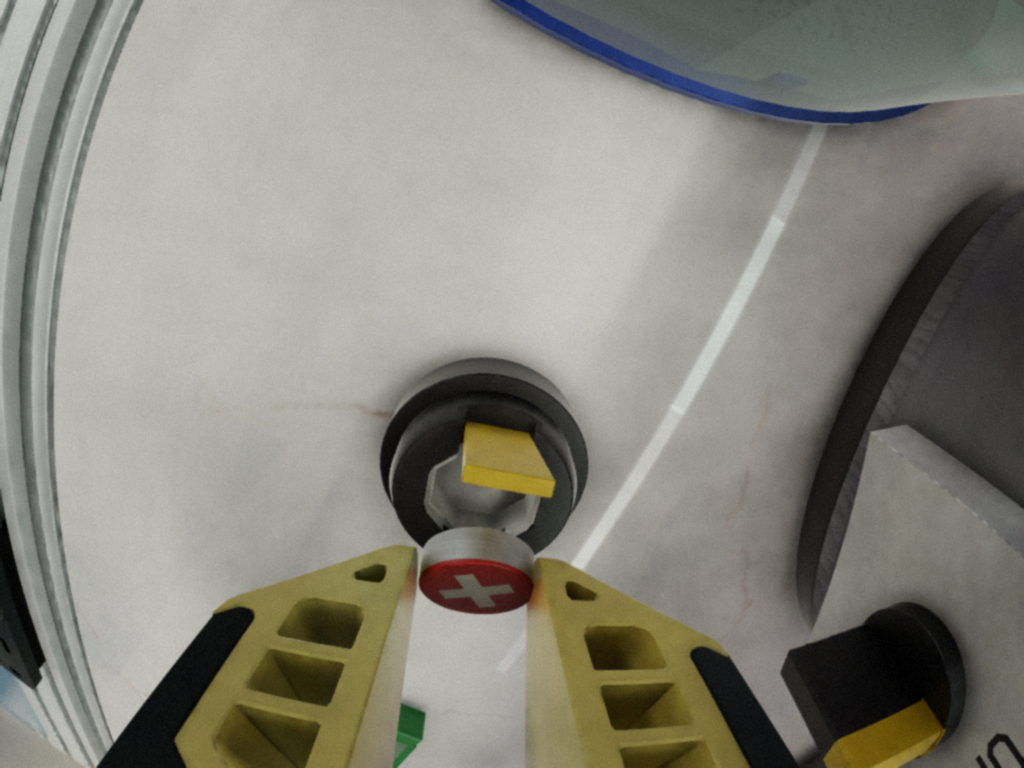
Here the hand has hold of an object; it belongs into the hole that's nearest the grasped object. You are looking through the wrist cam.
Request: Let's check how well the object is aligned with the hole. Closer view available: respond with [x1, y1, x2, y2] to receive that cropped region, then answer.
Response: [310, 340, 620, 650]
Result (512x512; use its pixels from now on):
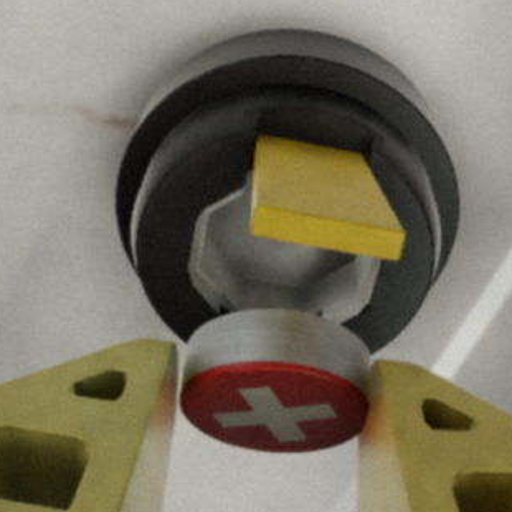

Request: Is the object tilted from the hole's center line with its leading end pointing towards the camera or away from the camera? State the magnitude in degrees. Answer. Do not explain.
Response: 20° towards

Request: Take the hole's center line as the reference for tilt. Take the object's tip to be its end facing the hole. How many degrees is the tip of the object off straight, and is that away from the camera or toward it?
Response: 20°, toward the camera
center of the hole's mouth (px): (282, 276)
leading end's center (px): (278, 357)
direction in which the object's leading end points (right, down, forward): [0.02, -0.64, 0.77]
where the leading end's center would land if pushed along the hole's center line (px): (282, 275)
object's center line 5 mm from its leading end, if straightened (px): (277, 384)
